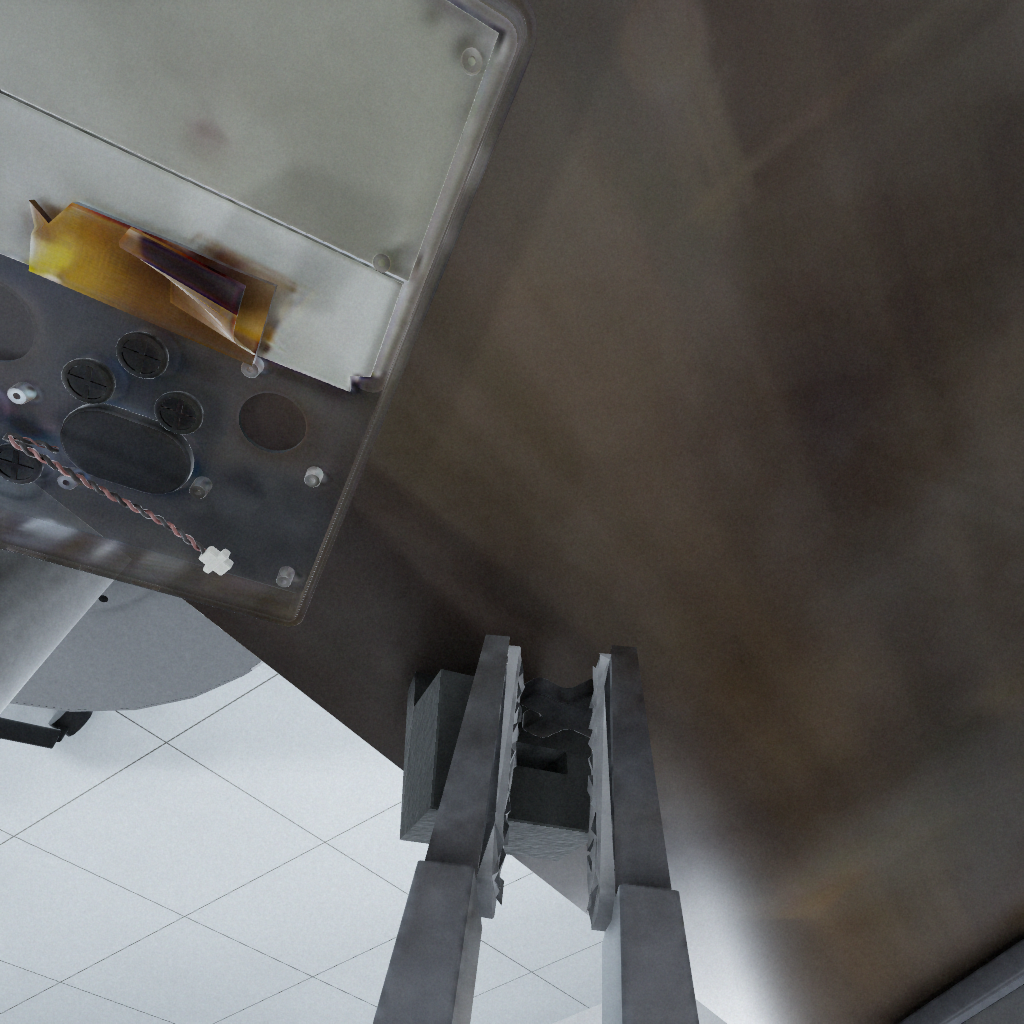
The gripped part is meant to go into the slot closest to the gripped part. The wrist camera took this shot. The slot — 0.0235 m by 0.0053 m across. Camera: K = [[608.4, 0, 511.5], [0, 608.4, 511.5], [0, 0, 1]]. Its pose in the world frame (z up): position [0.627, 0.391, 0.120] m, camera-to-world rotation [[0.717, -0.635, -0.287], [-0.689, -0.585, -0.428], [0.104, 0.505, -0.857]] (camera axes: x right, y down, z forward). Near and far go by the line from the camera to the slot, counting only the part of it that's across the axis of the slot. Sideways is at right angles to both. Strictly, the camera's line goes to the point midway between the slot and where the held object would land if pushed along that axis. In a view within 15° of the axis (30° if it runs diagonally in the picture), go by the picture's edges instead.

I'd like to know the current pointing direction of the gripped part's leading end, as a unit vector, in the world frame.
[-0.96, -0.08, -0.28]
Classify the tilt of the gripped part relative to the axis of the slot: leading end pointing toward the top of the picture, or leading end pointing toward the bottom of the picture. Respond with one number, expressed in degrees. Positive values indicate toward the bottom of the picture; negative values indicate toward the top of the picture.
-13
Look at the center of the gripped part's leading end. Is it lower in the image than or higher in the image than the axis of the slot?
higher
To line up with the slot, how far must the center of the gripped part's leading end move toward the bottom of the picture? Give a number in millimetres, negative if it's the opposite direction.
2.5
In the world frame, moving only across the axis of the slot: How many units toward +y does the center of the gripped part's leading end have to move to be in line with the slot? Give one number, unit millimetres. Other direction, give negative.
-1.8
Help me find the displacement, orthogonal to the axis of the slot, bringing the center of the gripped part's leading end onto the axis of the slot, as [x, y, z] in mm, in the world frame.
[0.3, -1.8, 1.7]
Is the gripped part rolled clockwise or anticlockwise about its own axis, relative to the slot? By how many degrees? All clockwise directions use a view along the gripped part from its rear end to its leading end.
3° clockwise
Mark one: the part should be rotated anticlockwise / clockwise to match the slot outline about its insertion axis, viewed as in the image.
anticlockwise
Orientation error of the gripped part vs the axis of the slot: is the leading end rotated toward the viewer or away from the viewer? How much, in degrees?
9° toward
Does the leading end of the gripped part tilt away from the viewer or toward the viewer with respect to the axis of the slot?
toward
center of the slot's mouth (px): (519, 753)
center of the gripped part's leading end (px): (531, 726)
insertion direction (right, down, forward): [-0.43, 0.65, 0.63]
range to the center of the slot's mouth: 14.3 cm
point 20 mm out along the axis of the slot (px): (563, 713)
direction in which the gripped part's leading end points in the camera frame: [-0.66, 0.51, 0.55]
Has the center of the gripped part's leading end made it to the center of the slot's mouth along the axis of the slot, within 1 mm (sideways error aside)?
no
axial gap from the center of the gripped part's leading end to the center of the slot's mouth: 9.3 mm
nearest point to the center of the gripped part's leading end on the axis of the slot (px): (539, 735)
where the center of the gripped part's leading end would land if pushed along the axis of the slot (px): (512, 744)
